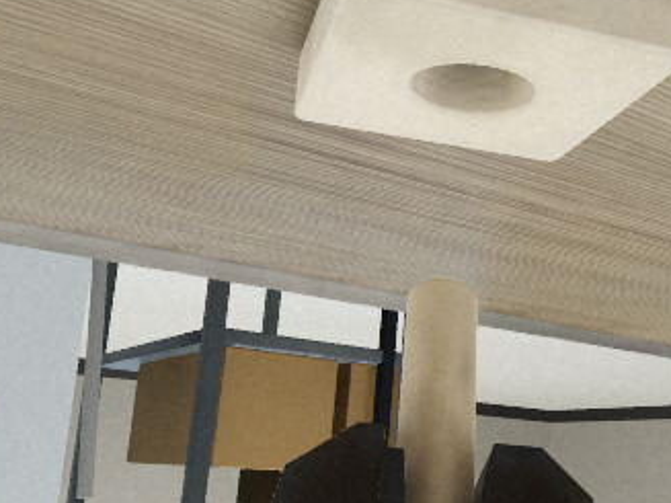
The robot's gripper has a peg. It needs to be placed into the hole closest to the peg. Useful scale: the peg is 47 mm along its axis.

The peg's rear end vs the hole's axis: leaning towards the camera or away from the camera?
towards
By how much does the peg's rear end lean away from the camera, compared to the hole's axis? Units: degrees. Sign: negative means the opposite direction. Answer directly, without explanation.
-25
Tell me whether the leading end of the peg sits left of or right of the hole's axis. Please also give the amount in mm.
left, 2.1 mm
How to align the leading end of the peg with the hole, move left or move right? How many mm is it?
right, 2.1 mm
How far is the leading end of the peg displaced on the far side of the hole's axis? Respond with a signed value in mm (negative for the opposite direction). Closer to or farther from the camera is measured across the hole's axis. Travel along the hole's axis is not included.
-4.2
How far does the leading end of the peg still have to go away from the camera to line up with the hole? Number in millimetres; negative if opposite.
4.2
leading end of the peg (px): (442,296)
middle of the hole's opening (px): (472,93)
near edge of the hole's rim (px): (474,66)
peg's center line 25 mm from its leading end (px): (434,476)
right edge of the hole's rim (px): (535,98)
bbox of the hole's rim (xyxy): [408, 65, 535, 117]
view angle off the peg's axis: 54 degrees
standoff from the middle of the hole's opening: 29.8 mm
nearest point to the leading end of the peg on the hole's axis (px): (458,303)
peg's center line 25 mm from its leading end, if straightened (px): (429,496)
